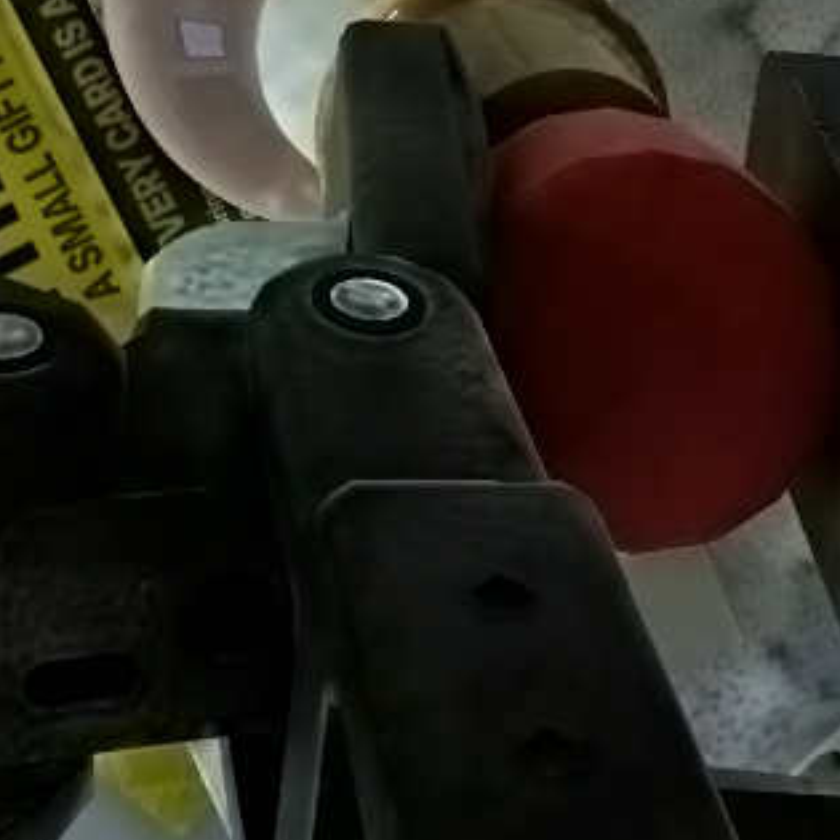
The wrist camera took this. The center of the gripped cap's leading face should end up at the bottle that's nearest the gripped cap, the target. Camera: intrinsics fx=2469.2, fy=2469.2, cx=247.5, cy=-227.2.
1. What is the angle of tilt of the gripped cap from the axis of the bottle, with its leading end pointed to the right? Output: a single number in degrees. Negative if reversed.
+6
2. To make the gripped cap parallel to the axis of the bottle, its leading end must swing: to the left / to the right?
left
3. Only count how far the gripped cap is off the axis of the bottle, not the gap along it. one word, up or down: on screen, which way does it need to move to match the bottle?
up
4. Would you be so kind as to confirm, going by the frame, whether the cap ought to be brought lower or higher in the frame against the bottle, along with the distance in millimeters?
Higher, 4 mm
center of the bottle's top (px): (564, 203)
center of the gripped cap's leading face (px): (601, 288)
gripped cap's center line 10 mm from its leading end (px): (630, 333)
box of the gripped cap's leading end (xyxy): [421, 106, 780, 469]
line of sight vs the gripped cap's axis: 18°
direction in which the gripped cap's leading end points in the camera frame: [-0.03, -0.06, 1.00]
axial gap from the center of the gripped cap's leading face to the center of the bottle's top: 5 mm
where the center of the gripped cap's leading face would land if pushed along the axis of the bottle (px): (580, 267)
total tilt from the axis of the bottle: 6°
